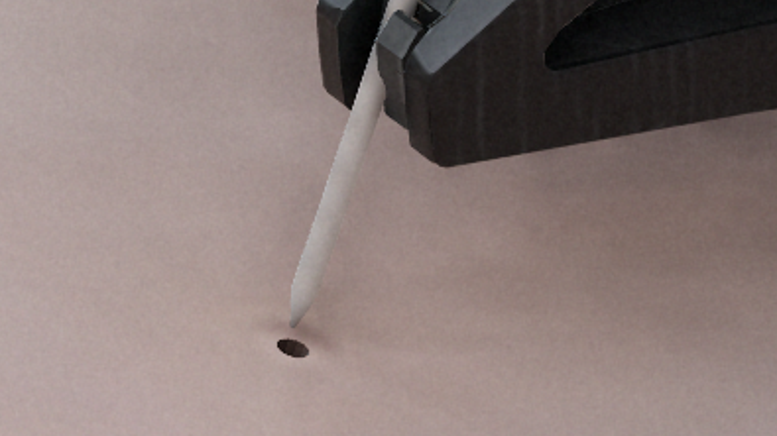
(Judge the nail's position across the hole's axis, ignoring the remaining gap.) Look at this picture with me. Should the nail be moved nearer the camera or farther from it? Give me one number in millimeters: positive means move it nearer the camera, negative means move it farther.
+2 mm
